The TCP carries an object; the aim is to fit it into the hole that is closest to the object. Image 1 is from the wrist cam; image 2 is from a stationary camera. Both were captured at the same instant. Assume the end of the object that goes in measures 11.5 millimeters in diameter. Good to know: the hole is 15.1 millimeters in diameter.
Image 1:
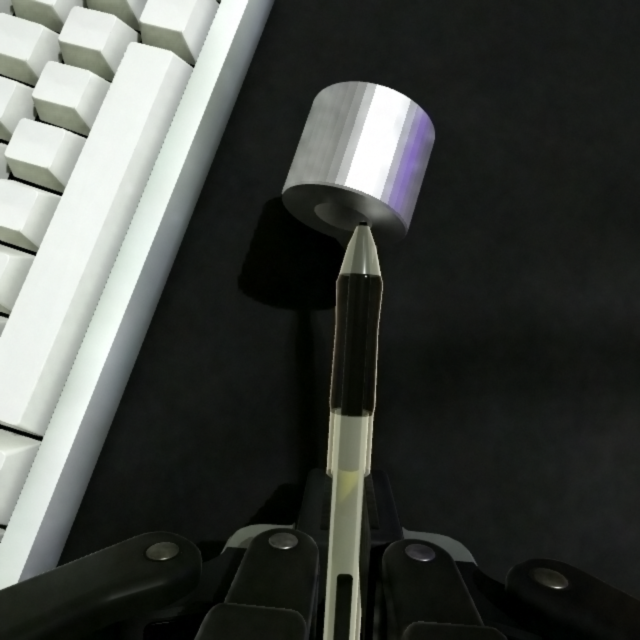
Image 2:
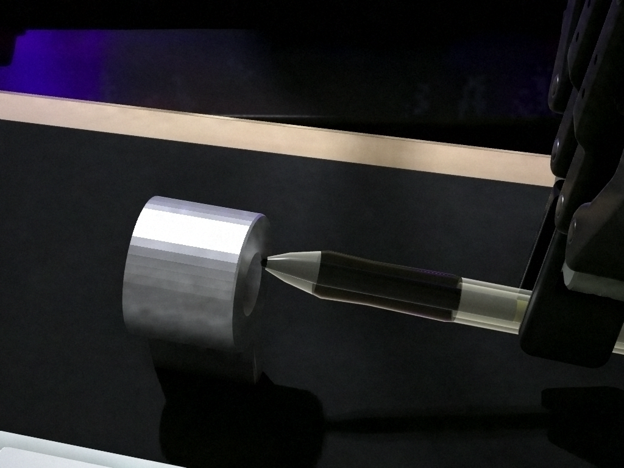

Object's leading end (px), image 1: (363, 220)
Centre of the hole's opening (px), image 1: (343, 218)
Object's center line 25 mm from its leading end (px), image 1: (357, 321)
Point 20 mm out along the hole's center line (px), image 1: (319, 291)
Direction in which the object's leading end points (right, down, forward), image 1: [0.06, -1.00, -0.02]
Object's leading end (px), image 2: (260, 262)
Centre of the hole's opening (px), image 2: (252, 284)
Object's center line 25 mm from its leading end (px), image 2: (364, 281)
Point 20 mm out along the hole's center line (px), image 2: (335, 298)
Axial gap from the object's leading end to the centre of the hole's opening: 0.3 mm
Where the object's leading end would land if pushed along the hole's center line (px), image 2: (259, 262)
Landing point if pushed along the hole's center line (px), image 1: (363, 219)

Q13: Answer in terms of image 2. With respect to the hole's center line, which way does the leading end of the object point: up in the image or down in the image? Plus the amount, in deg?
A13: Up, 1°

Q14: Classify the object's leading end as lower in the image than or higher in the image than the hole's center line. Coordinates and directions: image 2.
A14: Higher

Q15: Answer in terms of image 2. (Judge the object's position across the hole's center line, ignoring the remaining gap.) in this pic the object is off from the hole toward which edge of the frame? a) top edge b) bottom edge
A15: a

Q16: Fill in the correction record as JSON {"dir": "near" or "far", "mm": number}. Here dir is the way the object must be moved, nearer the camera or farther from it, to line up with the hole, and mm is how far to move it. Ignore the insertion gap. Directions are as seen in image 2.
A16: {"dir": "near", "mm": 2.5}

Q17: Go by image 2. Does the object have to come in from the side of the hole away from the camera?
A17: Yes

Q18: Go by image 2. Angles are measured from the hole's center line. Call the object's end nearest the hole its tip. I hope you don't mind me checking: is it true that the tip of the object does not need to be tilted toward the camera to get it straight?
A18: Yes

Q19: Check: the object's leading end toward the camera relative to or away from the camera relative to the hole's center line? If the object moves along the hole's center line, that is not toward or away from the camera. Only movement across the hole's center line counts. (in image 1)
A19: Toward

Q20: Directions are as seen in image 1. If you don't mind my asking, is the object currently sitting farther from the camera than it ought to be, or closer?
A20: closer
